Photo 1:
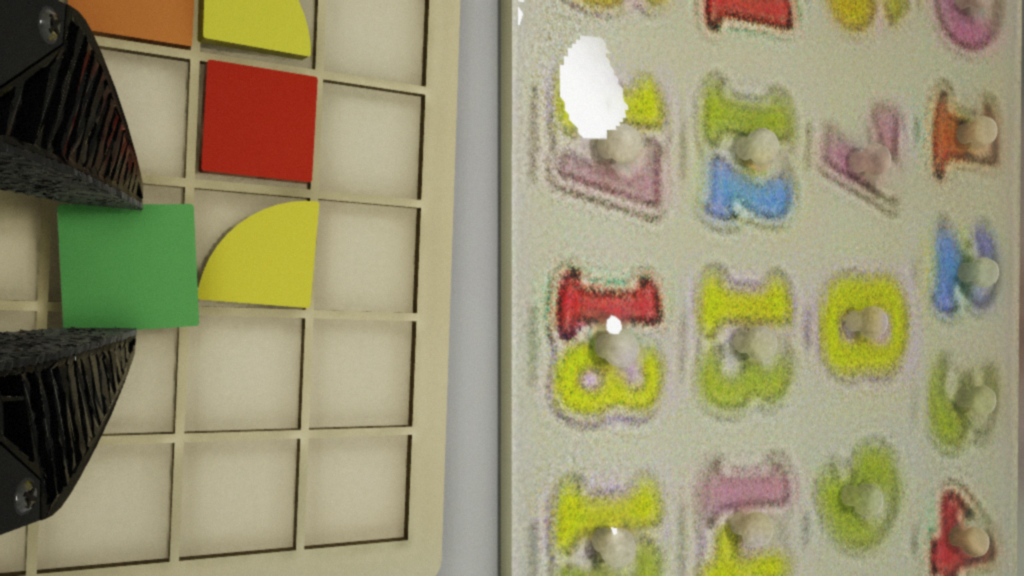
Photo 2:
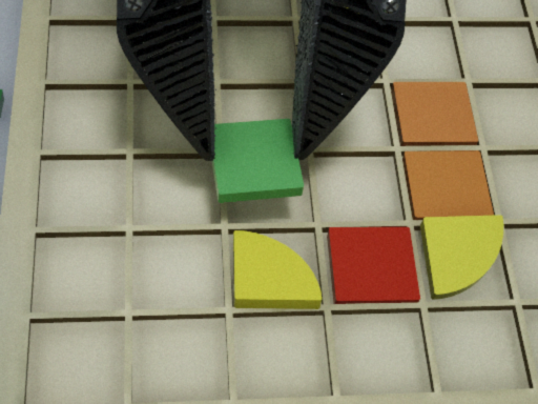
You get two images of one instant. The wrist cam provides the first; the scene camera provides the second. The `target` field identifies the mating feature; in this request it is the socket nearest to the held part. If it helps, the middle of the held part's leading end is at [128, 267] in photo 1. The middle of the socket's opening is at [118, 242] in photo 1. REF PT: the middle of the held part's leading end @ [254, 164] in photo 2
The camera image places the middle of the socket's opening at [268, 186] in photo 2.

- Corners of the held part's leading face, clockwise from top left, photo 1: [56, 206], [190, 205], [195, 324], [63, 333]
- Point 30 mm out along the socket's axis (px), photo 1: [128, 237]
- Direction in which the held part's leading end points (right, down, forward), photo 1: [-0.47, -0.01, 0.88]
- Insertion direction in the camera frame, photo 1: [-0.46, -0.01, 0.89]
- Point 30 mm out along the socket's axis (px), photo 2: [276, 132]
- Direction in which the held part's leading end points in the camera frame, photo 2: [-0.08, 0.53, 0.84]
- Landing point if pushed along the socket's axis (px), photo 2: [251, 190]
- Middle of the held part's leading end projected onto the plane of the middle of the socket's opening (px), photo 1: [123, 267]
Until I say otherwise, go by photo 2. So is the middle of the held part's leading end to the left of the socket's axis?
Yes
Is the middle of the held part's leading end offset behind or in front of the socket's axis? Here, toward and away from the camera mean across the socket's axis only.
In front
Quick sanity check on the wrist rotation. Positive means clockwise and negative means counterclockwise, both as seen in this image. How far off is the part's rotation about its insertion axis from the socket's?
-5°
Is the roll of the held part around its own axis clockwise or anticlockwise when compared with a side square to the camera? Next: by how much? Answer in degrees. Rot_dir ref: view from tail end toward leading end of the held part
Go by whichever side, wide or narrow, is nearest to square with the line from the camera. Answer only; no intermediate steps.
15° anticlockwise
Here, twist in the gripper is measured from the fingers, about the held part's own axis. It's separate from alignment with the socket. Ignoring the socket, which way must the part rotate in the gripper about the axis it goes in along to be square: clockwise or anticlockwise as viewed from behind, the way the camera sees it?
clockwise
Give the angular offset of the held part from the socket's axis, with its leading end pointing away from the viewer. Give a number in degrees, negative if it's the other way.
+1
